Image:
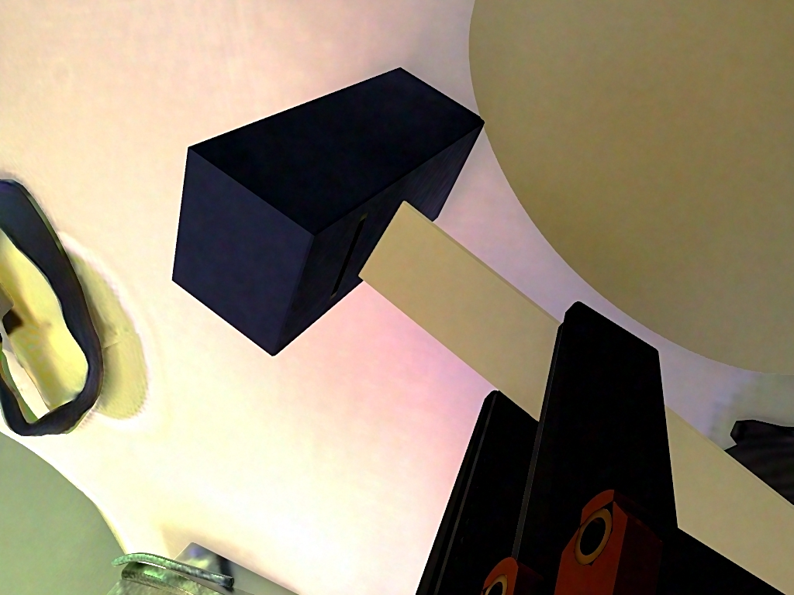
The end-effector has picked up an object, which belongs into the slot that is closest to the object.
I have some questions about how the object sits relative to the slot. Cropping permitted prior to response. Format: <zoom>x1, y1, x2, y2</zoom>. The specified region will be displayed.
<zoom>270, 50, 660, 440</zoom>
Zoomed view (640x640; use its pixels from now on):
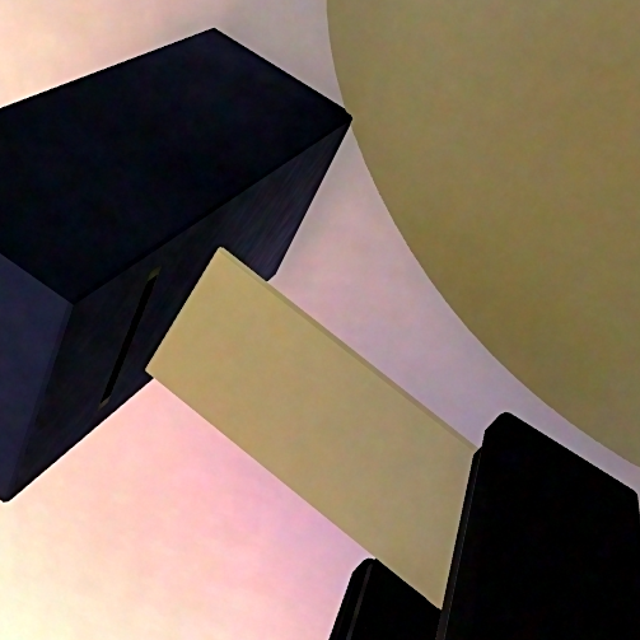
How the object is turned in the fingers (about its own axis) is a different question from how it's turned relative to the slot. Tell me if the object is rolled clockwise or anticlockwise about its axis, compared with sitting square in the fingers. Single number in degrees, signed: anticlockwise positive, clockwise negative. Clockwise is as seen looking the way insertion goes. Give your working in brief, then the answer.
Across its leading end, its midline runs from (146, 367) to (219, 248)
Square in the fingers, that would run from (148, 366) to (216, 249)
So it's rolled about 3° clockwise
=> -3
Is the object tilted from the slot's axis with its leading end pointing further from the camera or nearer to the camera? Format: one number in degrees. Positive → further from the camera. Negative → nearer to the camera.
-3
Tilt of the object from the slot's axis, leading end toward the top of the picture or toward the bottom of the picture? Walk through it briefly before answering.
Leading end at (181, 311)
30 mm back along its center line: (339, 437)
If it were straight, that would be at (348, 425)
The difference has a component of 14.3 px toward the bottom of the picture
At about 6.91 px/mm, that's 14.3 / 6.91 = 2.1 mm
Its back end leans asin(2.1 / 30) = 4° that way, so its leading end points toward the top of the picture
=> up
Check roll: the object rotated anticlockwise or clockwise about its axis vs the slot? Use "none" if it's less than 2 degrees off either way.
clockwise
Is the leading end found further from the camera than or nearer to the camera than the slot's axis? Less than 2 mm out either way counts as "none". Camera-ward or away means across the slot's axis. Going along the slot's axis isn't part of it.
nearer
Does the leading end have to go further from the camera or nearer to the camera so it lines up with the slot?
further
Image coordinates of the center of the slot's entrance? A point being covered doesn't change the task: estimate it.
(127, 342)
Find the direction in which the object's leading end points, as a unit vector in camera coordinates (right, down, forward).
[-0.77, -0.63, 0.11]
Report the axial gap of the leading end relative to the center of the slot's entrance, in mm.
5.3
